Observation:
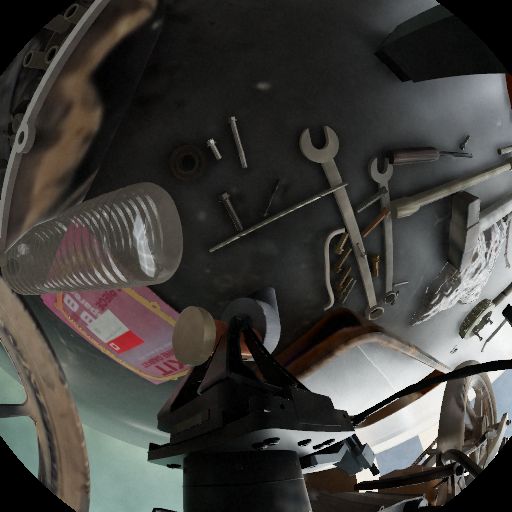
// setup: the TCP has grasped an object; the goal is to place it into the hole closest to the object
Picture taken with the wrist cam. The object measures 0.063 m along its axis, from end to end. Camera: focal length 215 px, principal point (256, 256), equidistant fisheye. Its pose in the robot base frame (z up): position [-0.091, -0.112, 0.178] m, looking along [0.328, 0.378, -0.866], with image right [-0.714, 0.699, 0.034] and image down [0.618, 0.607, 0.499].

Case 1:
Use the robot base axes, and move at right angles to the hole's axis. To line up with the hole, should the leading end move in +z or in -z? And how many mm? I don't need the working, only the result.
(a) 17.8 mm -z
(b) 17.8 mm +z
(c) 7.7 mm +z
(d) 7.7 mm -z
a

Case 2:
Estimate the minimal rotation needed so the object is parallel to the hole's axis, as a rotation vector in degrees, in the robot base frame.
[-3, 0, -1]

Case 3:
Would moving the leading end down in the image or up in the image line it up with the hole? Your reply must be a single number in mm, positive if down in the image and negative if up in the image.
-11.9

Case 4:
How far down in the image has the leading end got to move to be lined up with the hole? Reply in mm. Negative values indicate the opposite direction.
-11.9

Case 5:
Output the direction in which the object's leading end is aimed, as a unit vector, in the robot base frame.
[-0.01, 0.93, -0.36]

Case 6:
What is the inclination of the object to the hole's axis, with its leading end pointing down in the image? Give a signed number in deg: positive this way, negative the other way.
2

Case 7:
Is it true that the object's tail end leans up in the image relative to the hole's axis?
Yes

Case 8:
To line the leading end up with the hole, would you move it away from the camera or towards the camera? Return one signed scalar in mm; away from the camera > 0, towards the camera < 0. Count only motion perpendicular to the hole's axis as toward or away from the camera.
17.6

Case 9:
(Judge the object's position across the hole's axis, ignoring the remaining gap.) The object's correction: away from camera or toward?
Away from the camera.

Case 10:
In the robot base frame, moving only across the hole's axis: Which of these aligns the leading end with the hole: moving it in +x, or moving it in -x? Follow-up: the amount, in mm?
8.6 mm +x

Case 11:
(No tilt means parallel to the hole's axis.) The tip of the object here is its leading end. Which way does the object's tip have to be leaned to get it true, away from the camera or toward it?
Away

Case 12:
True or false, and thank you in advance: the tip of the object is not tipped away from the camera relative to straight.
True

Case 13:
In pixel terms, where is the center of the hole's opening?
(240, 328)

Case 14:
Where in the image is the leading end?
(250, 343)

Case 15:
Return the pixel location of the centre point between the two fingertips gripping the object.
(230, 332)

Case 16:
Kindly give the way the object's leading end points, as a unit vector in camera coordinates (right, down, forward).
[0.65, 0.38, 0.66]

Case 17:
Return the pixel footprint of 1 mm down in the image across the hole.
1.1

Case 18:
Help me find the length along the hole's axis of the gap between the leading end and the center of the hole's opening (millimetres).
3.7

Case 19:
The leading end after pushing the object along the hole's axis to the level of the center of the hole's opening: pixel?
(253, 343)

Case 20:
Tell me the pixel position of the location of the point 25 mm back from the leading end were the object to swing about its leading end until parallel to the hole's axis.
(229, 341)

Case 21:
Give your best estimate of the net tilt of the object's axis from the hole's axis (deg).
3
